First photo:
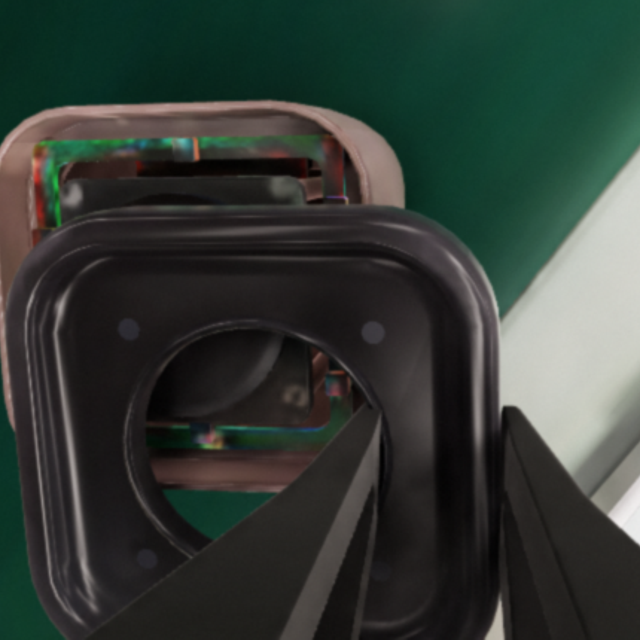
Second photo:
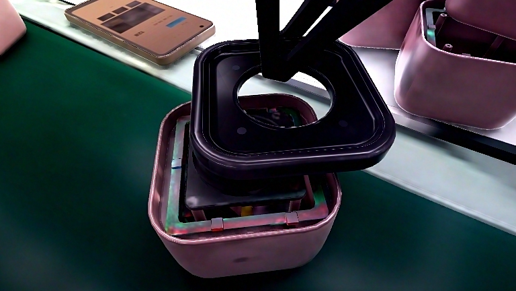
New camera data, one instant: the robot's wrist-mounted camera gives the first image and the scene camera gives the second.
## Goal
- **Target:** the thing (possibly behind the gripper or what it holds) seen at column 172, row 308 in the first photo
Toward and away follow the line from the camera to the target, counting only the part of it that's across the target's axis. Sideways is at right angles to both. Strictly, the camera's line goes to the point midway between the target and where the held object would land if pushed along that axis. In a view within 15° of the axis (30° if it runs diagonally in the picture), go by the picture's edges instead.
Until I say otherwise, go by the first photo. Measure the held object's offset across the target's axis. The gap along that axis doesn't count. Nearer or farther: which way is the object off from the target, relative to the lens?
Nearer
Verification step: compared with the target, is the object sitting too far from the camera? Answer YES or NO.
NO
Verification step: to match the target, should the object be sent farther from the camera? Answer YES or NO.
YES
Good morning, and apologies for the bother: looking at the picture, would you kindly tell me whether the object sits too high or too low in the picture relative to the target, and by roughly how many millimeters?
Too low, by 31.3 mm
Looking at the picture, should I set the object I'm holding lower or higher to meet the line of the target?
higher
